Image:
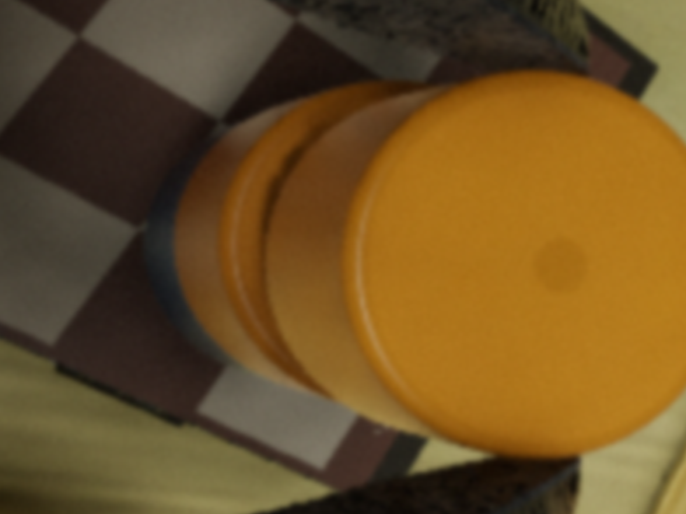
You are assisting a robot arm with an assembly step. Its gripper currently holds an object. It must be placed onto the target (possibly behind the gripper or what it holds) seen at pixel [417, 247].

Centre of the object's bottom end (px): (458, 264)
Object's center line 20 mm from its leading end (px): (510, 265)
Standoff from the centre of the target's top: 11.0 mm
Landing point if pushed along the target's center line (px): (434, 263)
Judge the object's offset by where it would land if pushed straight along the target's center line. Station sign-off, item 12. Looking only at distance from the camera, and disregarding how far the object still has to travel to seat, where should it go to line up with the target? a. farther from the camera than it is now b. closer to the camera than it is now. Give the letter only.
b
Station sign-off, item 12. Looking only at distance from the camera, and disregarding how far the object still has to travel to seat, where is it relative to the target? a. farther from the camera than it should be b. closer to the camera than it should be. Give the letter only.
a
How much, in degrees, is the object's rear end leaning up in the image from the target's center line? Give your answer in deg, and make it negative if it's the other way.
0
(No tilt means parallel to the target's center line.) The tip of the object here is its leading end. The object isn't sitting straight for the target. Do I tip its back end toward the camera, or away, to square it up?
Toward
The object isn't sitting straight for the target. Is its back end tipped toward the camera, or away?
Away
